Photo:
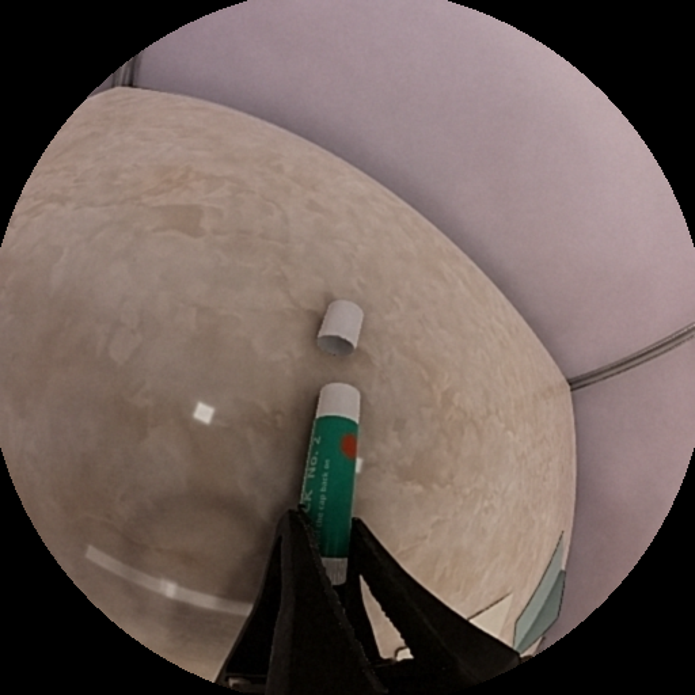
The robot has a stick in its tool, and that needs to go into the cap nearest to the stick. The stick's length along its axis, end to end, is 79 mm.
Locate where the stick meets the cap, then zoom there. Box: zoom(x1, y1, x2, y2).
zoom(220, 330, 470, 580)
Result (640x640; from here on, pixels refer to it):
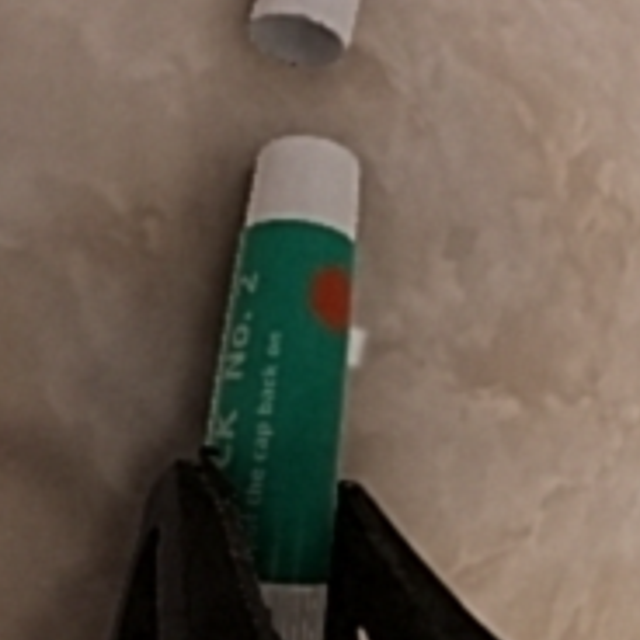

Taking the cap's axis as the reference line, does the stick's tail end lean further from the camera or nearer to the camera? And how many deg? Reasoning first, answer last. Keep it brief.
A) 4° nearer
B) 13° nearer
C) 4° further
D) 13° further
If it were straight, the stick would be seen about 71° from end-on
It's seen about 58° from end-on
Its tail end leans 71 - 58 = 13° nearer to the camera, so its leading end points further from the camera
=> B

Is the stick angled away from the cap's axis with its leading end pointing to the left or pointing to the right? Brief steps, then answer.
Leading end at (309, 163)
50 mm back along its center line: (273, 451)
If it were straight, that would be at (235, 443)
The difference has a component of 33.5 px to the right
At about 6.67 px/mm, that's 33.5 / 6.67 = 5.0 mm
Its tail end leans asin(5.0 / 50) = 6° that way, so its leading end points to the left
=> left

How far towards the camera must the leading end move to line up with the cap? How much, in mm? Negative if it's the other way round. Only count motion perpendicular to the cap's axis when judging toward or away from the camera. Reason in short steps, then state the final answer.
Leading end at (309, 163), cap at (296, 41)
Gap along the axis ≈ 22.3 mm
Pushed straight in, it lands at (336, 57)
Its miss has a component of 5.1 px further from the camera
Scale that way ≈ 2.59 px/mm
Offset = 5.1 / 2.59 = 2.0 mm
=> 2.0
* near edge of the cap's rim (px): (302, 15)
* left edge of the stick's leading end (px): (259, 154)
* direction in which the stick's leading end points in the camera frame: [0.09, -0.73, 0.67]
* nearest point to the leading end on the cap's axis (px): (265, 147)
